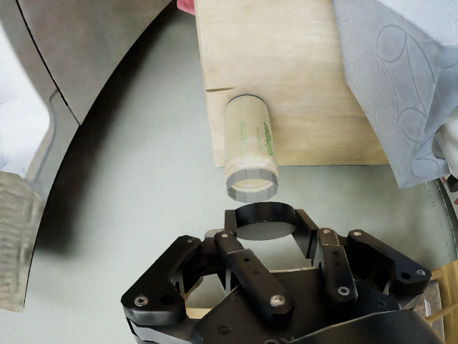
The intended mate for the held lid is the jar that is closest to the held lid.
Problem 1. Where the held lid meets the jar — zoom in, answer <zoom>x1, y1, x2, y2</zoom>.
<zoom>160, 140, 300, 280</zoom>
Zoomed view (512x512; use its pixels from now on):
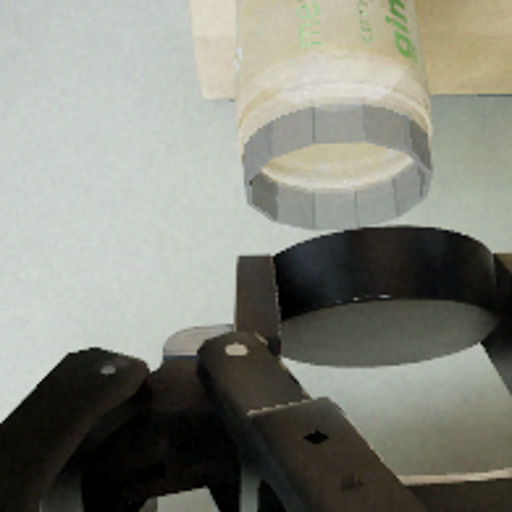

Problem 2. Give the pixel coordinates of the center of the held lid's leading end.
[377, 273]

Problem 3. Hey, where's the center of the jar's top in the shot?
[338, 189]

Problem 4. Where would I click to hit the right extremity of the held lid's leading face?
[492, 264]

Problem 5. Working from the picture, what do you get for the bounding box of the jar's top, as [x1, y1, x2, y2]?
[244, 139, 432, 230]

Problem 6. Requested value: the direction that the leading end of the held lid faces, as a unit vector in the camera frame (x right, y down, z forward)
[0.00, -0.85, 0.53]

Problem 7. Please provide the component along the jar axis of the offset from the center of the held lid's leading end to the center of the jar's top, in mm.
22.2 mm

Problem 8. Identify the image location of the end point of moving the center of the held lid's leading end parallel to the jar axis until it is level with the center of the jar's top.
[369, 181]

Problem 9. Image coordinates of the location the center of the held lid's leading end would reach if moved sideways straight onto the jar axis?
[343, 280]

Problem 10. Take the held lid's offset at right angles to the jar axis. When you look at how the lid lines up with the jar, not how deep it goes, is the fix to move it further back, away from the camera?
Yes

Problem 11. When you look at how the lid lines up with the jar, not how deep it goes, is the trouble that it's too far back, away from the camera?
No

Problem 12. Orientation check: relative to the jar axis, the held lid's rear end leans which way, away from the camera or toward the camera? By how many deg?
away, 2 degrees

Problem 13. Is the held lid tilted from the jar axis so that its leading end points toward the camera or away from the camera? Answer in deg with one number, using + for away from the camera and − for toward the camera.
-2
